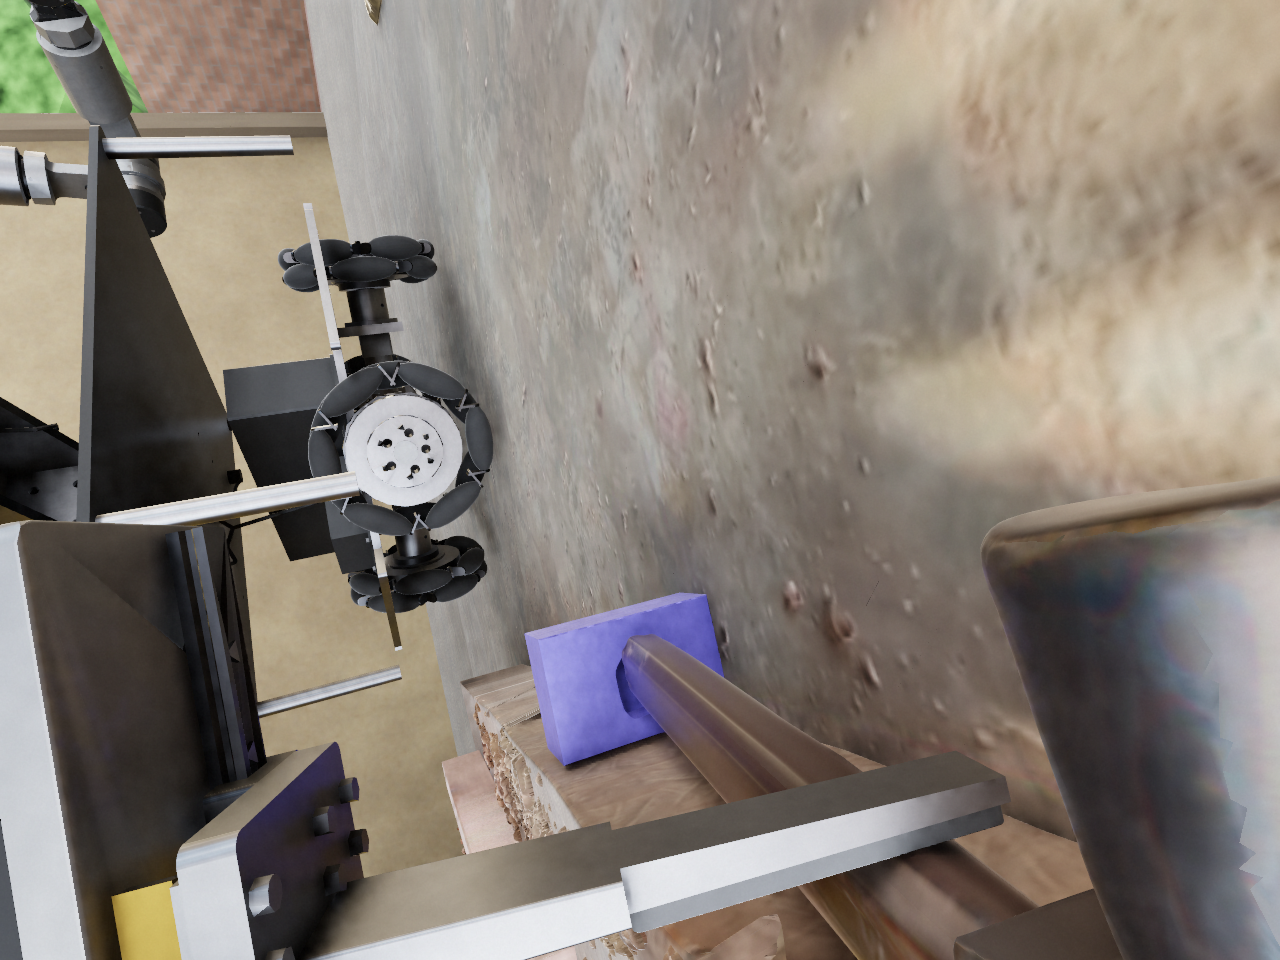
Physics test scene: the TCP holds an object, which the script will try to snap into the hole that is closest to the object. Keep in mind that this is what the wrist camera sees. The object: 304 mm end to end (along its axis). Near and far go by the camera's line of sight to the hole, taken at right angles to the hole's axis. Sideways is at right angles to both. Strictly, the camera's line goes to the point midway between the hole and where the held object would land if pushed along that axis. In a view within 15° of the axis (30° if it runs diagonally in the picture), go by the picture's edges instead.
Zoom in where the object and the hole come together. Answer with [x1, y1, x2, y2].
[550, 530, 790, 770]
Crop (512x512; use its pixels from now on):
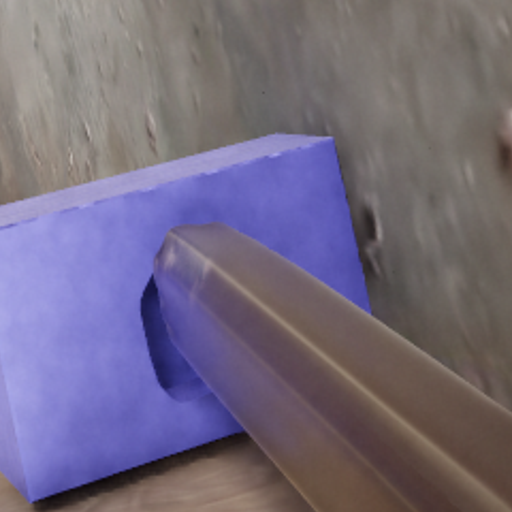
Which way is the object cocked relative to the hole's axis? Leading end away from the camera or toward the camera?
Away
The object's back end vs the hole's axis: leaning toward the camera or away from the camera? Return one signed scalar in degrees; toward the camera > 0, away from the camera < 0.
8
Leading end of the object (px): (204, 285)
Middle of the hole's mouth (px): (194, 326)
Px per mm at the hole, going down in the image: 4.7
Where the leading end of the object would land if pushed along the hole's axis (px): (200, 284)
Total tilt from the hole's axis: 10 degrees
